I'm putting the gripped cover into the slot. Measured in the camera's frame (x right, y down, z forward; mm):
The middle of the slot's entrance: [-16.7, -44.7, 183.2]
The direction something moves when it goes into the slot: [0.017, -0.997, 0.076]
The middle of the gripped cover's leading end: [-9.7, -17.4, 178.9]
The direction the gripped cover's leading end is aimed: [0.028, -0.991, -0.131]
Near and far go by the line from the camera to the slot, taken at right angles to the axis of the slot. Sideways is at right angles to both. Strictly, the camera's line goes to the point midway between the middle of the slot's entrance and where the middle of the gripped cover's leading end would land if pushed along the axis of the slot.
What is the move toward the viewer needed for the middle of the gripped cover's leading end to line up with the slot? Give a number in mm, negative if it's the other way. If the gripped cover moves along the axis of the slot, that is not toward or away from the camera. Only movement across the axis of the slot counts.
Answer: -2.8

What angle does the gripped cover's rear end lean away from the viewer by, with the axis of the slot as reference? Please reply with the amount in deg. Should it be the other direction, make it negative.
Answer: 12

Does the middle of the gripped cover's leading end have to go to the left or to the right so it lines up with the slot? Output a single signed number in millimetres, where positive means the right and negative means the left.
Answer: -7.2
